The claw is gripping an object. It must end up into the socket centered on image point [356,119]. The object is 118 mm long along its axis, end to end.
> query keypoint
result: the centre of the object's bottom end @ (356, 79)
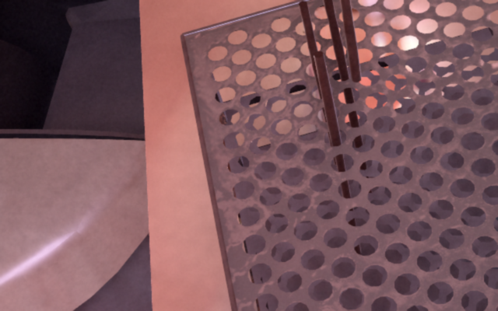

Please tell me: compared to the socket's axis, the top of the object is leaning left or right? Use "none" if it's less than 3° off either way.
none
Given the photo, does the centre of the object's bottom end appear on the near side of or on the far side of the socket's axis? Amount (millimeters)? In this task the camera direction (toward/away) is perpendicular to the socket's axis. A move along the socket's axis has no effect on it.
3.2 mm to the near side
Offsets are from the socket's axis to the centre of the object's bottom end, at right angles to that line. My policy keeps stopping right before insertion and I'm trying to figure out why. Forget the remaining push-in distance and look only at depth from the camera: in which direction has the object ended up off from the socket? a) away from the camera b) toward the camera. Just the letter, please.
b
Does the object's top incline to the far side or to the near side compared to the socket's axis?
far side
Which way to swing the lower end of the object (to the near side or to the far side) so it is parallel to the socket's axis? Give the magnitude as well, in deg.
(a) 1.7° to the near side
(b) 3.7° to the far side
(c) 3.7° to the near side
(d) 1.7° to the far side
b
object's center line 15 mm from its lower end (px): (352, 46)
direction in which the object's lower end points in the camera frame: [0.18, 0.66, 0.72]
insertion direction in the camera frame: [0.21, 0.61, 0.76]
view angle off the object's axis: 46.7°
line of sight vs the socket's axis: 40.7°
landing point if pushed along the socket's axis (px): (365, 124)
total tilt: 4.2°
